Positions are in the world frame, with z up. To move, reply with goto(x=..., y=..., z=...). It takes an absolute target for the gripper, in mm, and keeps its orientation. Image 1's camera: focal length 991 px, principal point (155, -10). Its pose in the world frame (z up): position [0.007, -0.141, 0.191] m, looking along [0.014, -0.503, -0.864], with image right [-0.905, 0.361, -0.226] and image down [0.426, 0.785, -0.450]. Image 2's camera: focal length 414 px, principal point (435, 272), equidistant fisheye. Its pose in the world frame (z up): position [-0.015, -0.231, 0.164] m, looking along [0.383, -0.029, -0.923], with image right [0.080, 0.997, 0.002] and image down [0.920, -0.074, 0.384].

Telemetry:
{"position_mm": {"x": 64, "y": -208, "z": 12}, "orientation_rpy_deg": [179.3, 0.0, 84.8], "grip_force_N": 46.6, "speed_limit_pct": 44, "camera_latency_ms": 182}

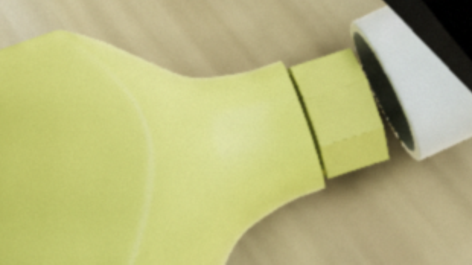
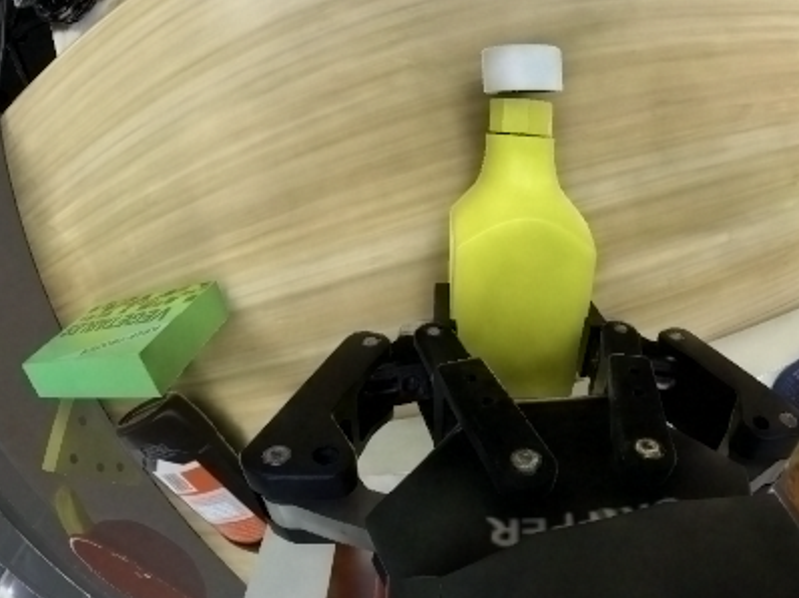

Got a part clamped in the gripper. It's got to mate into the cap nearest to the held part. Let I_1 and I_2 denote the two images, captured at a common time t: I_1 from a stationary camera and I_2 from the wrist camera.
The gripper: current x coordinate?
64

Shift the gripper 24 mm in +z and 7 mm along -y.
goto(x=64, y=-215, z=36)
